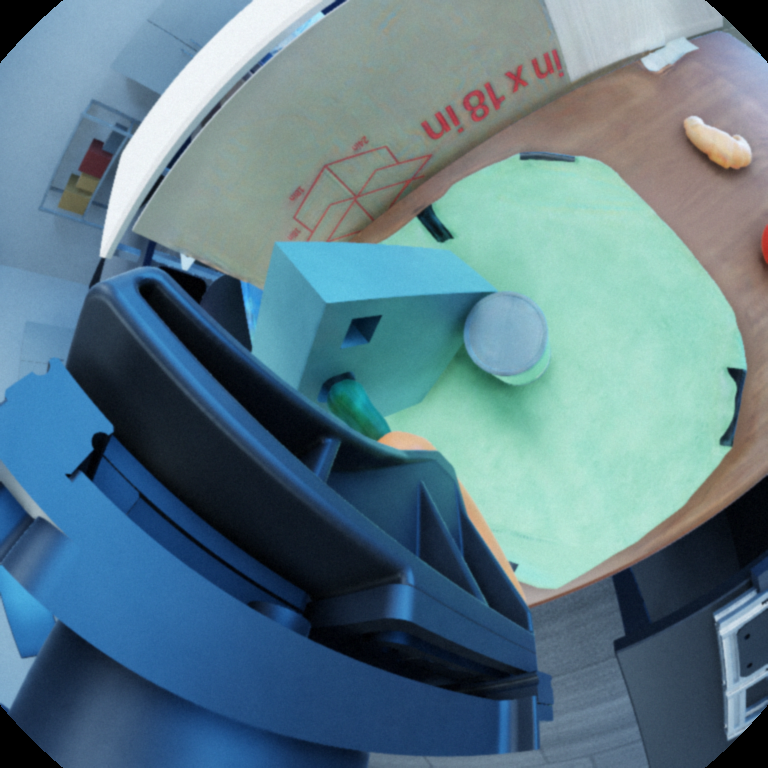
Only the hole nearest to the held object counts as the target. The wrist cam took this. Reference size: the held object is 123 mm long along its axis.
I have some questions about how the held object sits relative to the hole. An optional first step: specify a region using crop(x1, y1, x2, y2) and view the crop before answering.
crop(260, 320, 380, 440)
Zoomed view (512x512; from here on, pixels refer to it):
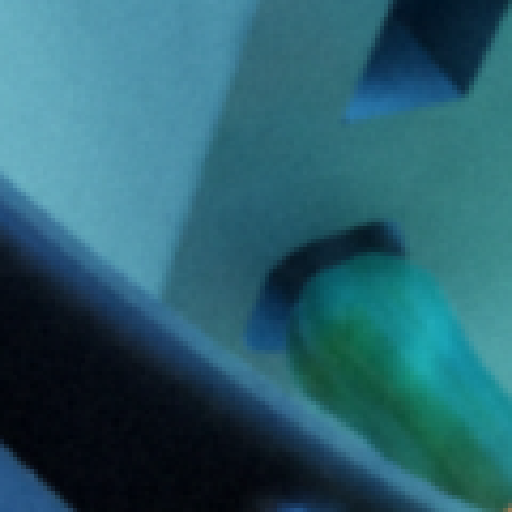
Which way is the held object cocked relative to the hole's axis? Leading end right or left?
Left
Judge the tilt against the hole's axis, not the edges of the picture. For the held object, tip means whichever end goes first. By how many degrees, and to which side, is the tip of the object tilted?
3° to the left
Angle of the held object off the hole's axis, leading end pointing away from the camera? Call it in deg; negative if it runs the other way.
-6
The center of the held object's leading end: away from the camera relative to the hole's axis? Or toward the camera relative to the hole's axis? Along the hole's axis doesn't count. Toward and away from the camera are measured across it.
Toward
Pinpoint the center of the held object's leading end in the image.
(326, 285)
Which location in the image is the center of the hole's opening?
(326, 288)
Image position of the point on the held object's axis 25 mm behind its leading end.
(481, 474)
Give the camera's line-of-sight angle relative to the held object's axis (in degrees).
68°
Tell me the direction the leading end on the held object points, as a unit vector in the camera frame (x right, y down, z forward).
[-0.63, -0.72, 0.29]
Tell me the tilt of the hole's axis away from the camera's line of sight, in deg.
63°
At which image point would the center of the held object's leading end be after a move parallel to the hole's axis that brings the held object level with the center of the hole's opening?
(310, 262)
